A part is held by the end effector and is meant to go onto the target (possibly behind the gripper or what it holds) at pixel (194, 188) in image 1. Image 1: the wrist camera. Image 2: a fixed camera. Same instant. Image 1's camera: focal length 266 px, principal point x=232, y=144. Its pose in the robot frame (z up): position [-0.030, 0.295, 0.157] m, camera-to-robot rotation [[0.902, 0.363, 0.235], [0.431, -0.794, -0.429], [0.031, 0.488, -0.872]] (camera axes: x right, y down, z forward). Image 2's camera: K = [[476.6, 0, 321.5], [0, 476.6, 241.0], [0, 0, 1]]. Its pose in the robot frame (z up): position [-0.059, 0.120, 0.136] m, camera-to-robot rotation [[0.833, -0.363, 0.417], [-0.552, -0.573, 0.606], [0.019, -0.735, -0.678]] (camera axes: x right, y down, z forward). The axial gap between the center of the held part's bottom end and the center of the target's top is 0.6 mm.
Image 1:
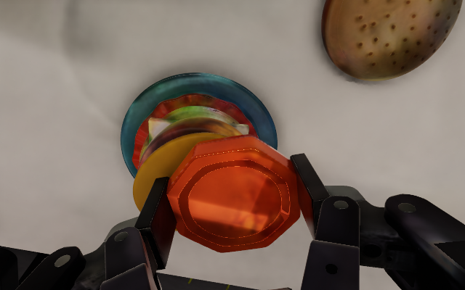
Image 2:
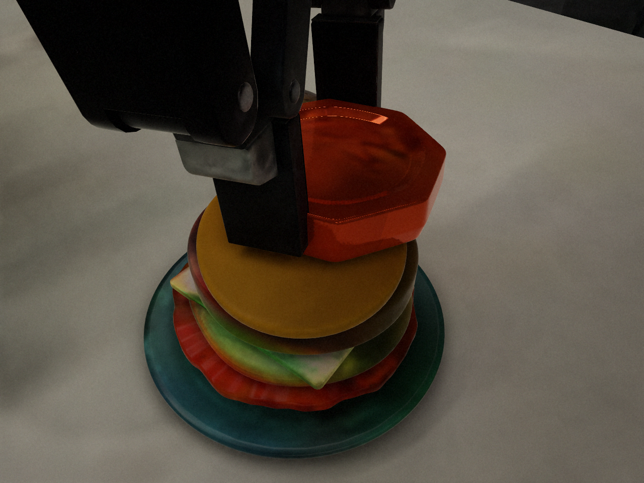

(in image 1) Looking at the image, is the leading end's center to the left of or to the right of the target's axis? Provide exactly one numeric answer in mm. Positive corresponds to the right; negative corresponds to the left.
+20.5
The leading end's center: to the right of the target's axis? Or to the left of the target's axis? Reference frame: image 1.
right
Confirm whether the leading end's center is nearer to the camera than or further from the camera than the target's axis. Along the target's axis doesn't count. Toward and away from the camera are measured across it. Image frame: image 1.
nearer
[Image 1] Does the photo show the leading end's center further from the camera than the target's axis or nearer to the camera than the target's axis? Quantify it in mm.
2.1 mm nearer
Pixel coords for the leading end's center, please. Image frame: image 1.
x=234, y=187
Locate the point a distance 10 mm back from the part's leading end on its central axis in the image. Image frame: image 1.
x=234, y=200
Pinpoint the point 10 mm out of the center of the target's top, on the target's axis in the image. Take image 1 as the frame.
x=192, y=201
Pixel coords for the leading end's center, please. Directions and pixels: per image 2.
x=332, y=190
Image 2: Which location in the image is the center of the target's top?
x=298, y=229
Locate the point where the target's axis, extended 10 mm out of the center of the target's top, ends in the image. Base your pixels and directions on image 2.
x=297, y=201
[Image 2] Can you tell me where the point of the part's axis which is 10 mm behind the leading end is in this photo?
x=333, y=163
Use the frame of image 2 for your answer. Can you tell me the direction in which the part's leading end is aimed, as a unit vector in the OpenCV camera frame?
[-0.01, 0.74, 0.68]
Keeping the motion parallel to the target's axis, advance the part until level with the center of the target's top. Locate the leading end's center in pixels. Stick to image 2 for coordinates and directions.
x=332, y=191
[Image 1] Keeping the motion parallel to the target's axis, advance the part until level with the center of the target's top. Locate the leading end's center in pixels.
x=234, y=187
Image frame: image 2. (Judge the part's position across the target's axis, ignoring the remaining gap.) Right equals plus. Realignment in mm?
-10.0 mm
